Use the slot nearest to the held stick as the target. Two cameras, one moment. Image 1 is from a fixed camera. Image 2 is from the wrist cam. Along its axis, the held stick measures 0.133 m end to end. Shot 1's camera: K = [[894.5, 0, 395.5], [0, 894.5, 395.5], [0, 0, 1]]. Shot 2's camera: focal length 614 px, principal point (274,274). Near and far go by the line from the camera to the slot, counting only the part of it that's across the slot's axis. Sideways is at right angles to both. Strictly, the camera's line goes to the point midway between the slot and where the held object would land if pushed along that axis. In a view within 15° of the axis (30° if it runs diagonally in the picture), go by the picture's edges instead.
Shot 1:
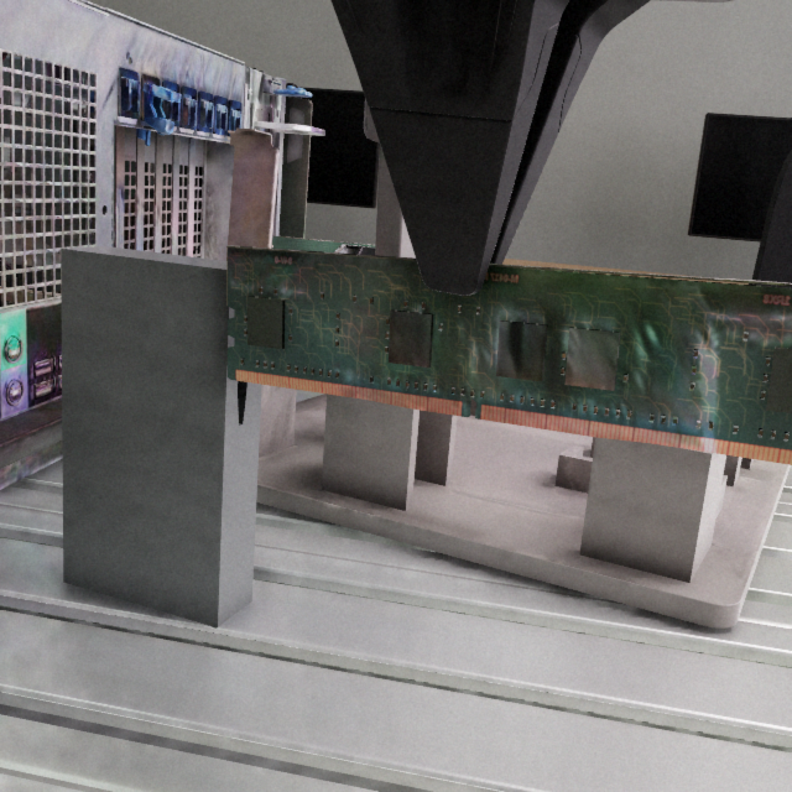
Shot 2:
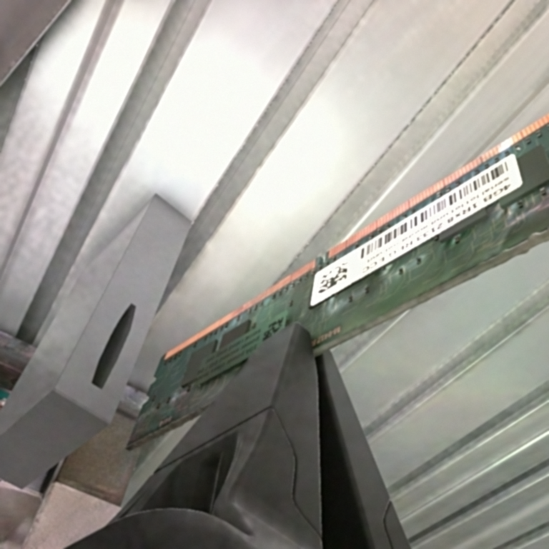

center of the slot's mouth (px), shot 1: (243,362)
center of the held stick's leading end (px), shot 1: (228,313)
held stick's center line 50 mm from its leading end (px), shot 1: (426,335)
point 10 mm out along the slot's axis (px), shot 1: (278,368)
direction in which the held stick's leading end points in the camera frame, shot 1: [-0.90, -0.13, 0.42]
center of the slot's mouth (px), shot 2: (116,342)
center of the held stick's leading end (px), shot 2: (146,400)
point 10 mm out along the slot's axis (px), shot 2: (135,325)
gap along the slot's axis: 3.5 mm
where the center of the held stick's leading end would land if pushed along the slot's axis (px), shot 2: (139,406)
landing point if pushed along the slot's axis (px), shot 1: (215,311)
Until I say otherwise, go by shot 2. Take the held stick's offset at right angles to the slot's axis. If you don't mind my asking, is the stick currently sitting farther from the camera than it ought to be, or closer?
closer
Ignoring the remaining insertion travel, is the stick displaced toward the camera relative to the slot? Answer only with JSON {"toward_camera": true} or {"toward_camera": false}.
{"toward_camera": true}
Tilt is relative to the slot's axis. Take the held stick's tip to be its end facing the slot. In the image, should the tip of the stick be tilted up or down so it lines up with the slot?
down
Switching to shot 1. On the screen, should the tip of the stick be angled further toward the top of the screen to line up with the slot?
Yes
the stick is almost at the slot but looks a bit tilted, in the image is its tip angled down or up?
its tip is angled down.
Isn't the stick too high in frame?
Yes
